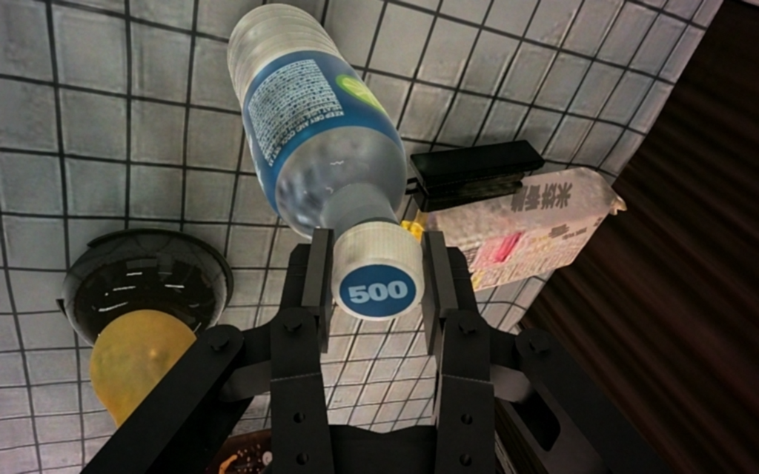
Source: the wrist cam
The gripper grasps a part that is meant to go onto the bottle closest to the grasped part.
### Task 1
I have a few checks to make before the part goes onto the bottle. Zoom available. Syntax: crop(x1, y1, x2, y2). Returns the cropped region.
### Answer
crop(300, 170, 440, 310)
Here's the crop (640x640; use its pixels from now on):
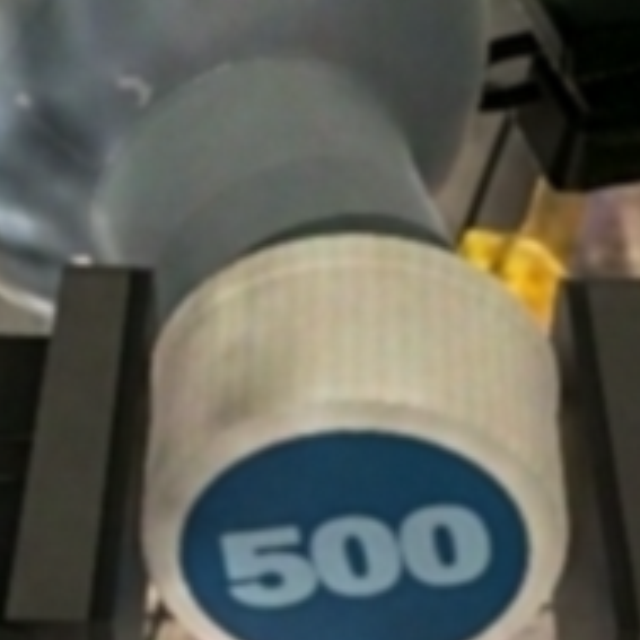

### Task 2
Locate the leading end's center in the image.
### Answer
(353, 392)

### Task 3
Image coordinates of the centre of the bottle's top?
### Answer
(325, 341)

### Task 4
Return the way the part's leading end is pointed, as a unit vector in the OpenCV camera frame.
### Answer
[-0.01, -0.65, 0.76]

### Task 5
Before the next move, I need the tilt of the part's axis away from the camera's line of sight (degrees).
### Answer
43

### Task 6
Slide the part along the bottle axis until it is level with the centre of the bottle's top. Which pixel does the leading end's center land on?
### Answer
(328, 340)

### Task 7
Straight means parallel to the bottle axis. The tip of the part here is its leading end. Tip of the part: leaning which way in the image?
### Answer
Right

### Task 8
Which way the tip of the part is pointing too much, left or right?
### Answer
It points too much to the right.

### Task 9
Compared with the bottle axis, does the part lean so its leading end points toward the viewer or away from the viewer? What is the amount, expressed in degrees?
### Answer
7° away

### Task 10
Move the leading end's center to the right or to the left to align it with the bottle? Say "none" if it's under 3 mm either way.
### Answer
none
